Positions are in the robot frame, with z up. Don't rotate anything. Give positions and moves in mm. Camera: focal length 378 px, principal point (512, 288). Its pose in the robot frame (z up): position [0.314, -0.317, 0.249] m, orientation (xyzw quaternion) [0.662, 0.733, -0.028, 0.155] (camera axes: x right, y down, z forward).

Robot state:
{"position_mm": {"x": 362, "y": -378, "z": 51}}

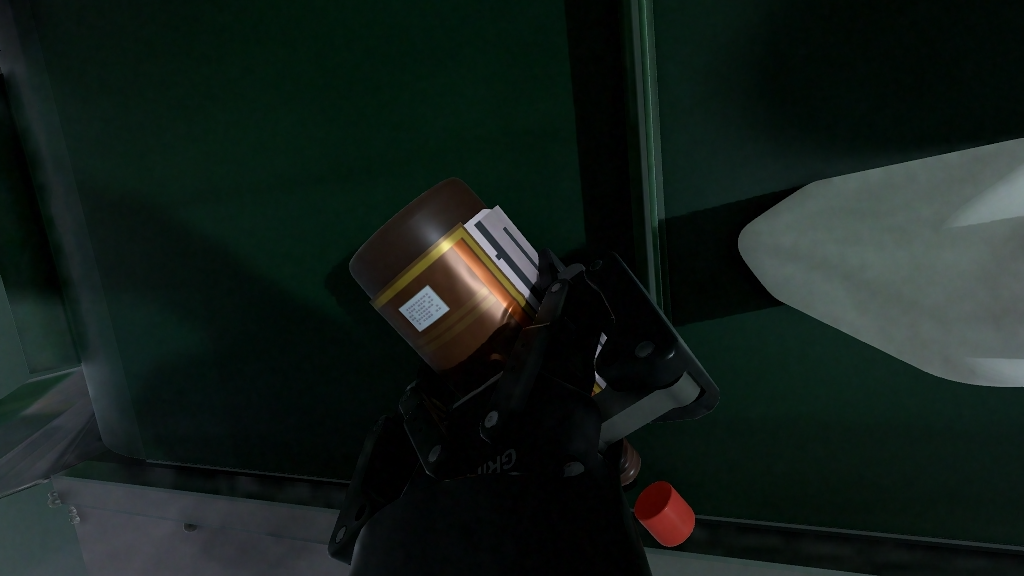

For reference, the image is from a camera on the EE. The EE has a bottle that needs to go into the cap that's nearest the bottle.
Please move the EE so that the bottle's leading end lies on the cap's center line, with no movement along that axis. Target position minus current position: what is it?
{"x": 2, "y": -2, "z": -8}
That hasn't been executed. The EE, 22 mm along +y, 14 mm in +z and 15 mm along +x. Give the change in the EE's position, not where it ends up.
{"x": 15, "y": 22, "z": 14}
